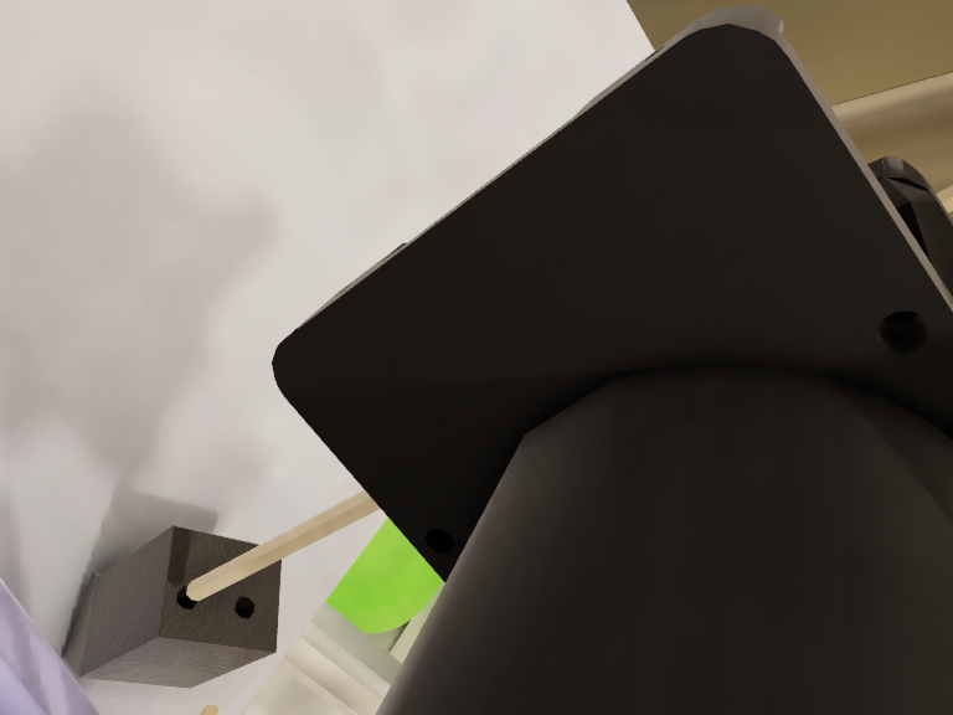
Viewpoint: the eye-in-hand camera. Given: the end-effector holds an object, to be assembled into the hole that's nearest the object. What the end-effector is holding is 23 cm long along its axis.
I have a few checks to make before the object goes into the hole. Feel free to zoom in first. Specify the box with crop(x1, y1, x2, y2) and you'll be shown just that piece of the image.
crop(120, 520, 270, 670)
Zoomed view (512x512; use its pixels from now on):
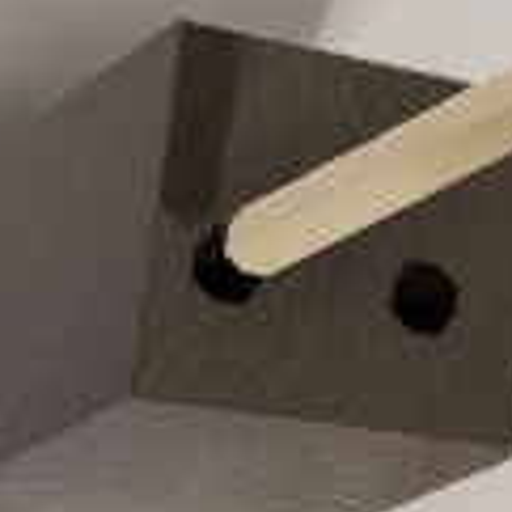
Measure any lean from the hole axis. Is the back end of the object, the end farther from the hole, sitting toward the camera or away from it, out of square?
Away from it
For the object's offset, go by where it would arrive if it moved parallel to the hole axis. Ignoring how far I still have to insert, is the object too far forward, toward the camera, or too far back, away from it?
It's too far forward.
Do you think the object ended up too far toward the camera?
Yes
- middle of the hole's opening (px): (229, 264)
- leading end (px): (249, 245)
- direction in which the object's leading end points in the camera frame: [-0.73, 0.44, 0.52]
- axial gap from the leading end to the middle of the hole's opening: 13.1 mm
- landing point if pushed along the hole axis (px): (180, 283)
